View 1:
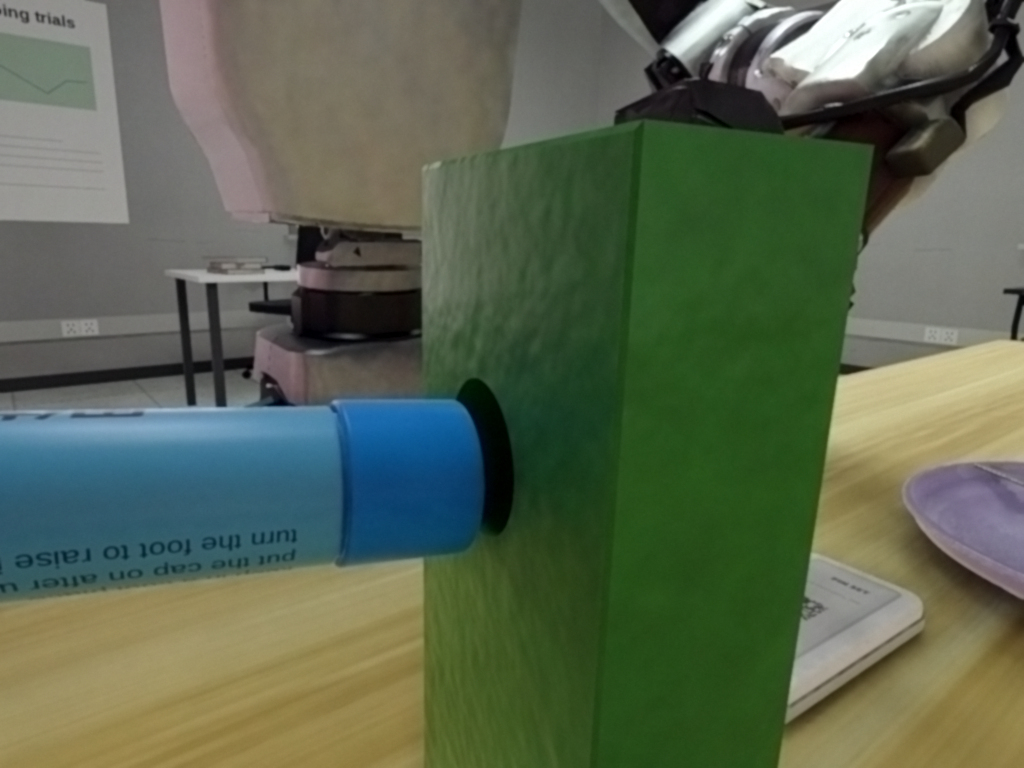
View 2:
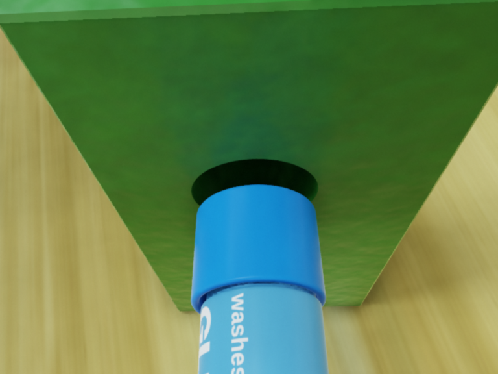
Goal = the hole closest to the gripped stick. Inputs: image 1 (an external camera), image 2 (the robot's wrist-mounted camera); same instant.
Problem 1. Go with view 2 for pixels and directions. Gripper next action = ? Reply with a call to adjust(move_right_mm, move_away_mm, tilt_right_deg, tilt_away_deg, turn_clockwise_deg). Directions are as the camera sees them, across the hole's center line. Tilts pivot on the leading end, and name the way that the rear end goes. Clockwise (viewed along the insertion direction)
adjust(-0.1, -2.7, 0, 4, 0)
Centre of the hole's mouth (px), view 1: x=479, y=456
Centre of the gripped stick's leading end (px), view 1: x=455, y=475
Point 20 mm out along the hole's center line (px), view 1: x=364, y=472
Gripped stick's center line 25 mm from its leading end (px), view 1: x=305, y=485
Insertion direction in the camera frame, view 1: [0.91, -0.08, 0.42]
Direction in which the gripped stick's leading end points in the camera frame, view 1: [0.90, 0.00, 0.43]
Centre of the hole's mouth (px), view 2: x=254, y=192
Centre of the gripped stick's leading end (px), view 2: x=256, y=215
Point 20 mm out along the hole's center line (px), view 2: x=257, y=279
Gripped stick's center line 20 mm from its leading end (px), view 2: x=258, y=302
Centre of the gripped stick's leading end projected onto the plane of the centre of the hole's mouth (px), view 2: x=255, y=198
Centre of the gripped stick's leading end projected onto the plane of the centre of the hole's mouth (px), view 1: x=479, y=471
